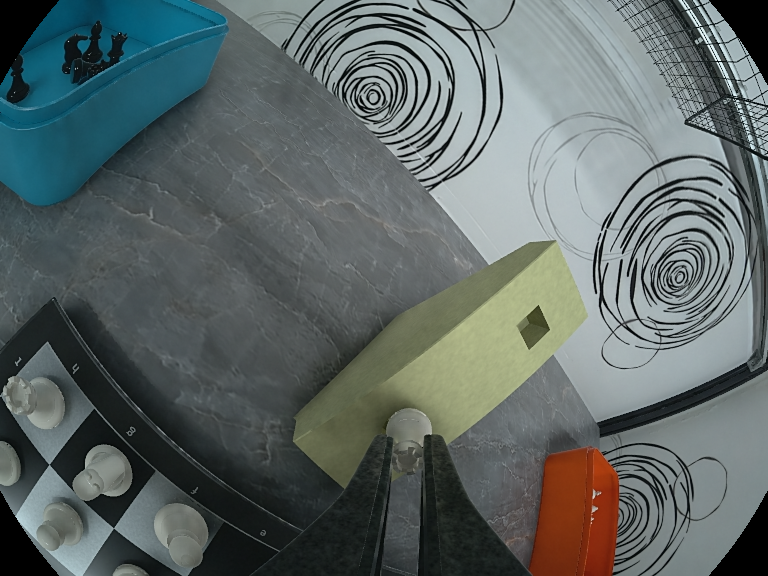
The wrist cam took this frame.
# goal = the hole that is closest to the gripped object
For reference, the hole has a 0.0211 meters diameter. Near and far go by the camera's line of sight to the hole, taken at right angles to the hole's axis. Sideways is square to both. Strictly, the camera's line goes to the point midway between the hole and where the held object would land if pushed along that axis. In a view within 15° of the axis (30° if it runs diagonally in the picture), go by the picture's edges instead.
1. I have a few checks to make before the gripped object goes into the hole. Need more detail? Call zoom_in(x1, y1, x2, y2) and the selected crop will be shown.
zoom_in(310, 340, 450, 480)
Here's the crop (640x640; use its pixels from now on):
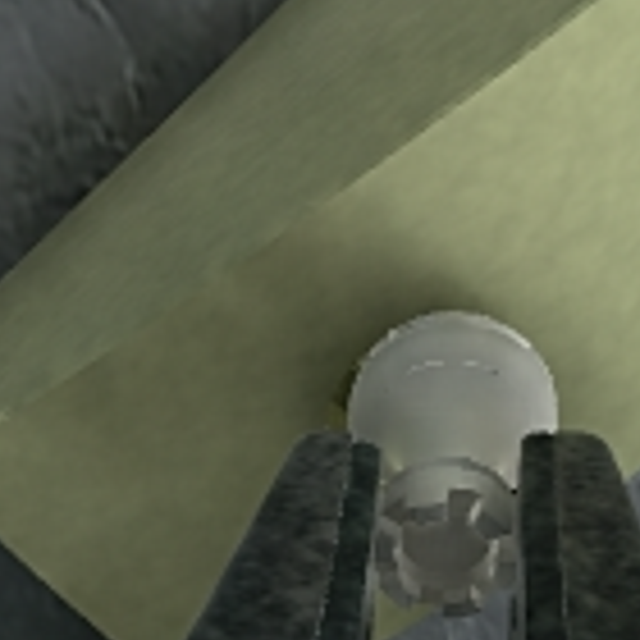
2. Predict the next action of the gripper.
Swing the gripped object's tail end 12.3° right and 11.0° farther from the camera, pivoting on its leading end. Shift the gripped object 1.8 mm left and 3.2 mm farther from the camera. Then slide it straight in.
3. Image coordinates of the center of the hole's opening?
(440, 417)
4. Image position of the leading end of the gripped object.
(453, 396)
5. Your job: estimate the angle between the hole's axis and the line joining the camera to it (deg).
35.1°
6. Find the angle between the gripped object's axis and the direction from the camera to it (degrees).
26.1°
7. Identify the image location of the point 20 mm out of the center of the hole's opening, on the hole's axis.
(500, 540)
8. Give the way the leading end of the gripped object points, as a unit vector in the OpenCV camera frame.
[0.10, 0.01, 1.00]
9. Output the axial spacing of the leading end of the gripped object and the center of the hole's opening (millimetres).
2.5 mm
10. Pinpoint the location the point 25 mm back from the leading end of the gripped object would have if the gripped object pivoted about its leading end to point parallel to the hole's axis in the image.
(536, 558)
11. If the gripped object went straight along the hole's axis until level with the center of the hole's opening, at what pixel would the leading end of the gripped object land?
(446, 383)
